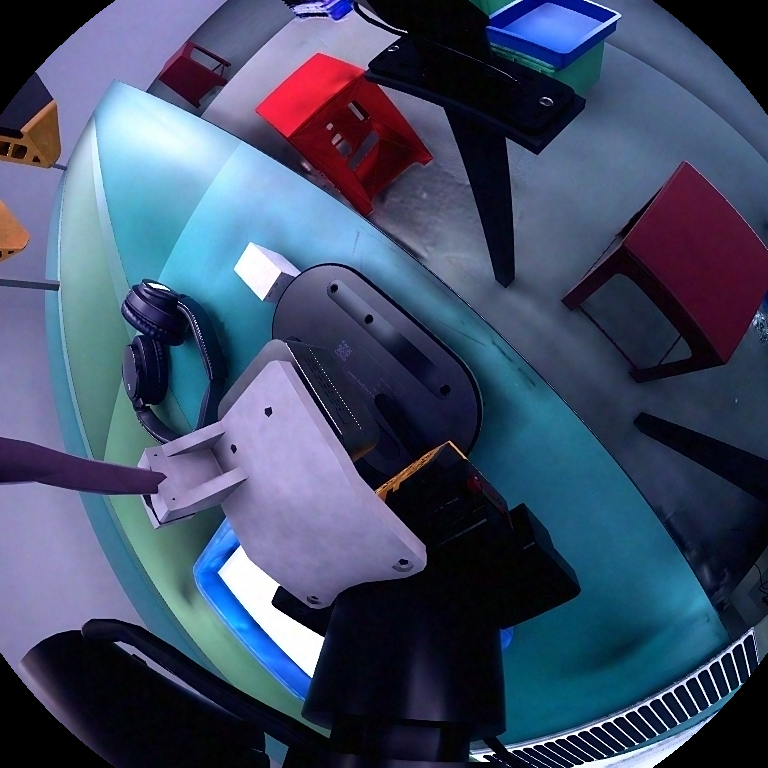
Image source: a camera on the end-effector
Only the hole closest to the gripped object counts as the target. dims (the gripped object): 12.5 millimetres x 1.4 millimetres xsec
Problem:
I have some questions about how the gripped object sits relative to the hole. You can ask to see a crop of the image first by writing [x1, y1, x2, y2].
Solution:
[210, 240, 450, 480]
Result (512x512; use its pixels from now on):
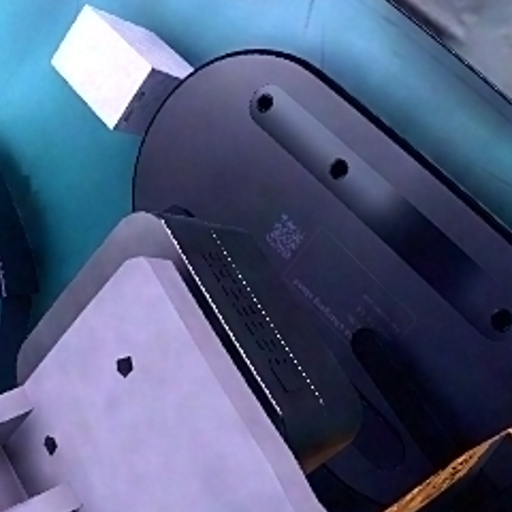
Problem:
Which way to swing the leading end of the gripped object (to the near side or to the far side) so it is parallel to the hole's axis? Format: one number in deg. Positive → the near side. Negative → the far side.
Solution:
-3
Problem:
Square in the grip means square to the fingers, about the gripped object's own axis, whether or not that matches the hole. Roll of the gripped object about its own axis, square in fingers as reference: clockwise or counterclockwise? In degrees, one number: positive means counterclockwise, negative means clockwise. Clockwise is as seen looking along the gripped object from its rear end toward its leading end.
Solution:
27
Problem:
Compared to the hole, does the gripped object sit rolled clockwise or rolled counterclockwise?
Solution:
counterclockwise
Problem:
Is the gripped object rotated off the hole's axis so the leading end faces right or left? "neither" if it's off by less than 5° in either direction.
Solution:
right
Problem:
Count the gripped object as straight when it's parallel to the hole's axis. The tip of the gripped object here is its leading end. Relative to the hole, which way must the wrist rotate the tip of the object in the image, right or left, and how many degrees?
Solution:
Left, 9 degrees
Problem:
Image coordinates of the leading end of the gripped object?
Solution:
(355, 331)
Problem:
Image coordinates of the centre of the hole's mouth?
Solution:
(133, 107)
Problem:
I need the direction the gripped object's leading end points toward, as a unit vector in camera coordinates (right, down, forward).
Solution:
[-0.57, -0.79, 0.22]
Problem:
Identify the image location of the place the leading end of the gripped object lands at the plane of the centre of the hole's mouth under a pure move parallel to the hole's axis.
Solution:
(134, 106)
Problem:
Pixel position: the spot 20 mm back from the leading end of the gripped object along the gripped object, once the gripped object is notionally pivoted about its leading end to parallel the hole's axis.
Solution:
(403, 380)
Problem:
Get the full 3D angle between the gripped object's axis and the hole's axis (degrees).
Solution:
10
